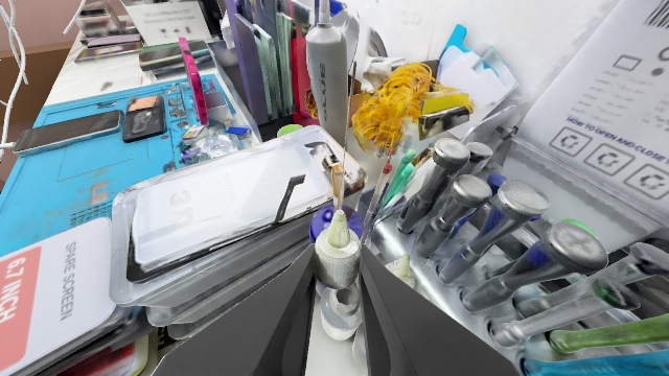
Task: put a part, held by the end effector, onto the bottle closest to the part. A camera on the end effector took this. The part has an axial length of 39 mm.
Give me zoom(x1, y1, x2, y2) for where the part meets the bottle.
zoom(230, 180, 410, 360)
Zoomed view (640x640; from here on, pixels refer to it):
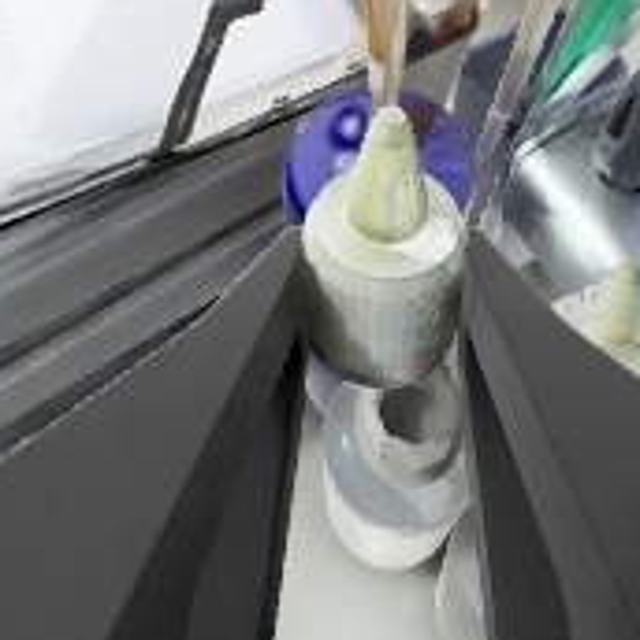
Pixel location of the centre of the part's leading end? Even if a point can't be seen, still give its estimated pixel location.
[379, 319]
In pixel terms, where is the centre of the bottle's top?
[413, 400]
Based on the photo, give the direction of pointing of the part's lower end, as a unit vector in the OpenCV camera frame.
[-0.01, 0.85, 0.53]
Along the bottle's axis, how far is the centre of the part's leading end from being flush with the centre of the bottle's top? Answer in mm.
Hard to tell when looking along the axis: roughly 33 to 50 mm. A look from the side would settle it.
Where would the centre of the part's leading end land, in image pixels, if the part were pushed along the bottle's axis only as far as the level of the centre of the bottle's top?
[378, 389]
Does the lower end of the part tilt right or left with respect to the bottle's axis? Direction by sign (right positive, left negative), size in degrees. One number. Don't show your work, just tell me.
-1
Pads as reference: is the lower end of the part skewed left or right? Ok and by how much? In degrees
Left, 1 degree
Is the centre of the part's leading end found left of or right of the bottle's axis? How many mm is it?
Left, 6.6 mm
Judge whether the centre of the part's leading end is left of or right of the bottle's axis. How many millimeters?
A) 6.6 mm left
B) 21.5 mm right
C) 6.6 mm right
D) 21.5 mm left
A
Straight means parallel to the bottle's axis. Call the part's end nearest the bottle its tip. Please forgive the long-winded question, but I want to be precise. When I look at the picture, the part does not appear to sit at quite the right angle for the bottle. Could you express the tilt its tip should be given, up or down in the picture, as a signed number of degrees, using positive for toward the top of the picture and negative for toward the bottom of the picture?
+19°
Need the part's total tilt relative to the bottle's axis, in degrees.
19 degrees
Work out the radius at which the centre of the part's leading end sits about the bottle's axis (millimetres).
6.9 mm
